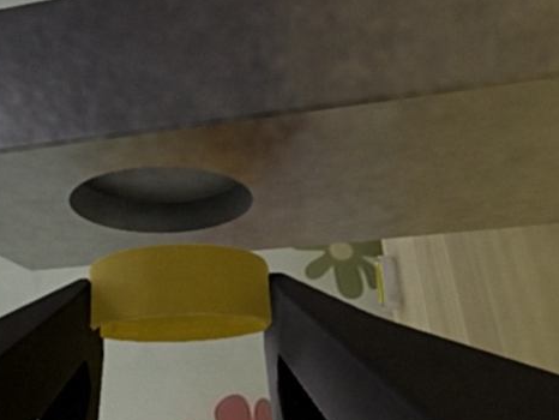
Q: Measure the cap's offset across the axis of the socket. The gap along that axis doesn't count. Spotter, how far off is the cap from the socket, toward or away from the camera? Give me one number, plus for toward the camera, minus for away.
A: -2 mm
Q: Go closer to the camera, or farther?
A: Closer.
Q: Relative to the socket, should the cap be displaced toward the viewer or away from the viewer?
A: Toward the viewer
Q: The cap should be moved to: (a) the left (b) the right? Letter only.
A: a
